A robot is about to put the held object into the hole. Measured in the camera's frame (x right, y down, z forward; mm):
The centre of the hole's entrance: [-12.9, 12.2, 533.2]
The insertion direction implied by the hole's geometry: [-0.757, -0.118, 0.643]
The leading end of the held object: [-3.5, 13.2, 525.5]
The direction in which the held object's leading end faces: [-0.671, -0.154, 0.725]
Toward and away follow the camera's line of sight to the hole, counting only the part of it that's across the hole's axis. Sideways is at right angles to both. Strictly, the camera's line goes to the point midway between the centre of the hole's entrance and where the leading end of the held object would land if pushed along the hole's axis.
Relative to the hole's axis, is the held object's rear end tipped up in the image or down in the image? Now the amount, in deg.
3.0° down

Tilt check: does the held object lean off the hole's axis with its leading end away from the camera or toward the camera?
away

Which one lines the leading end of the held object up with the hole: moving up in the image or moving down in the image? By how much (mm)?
0.4 mm down
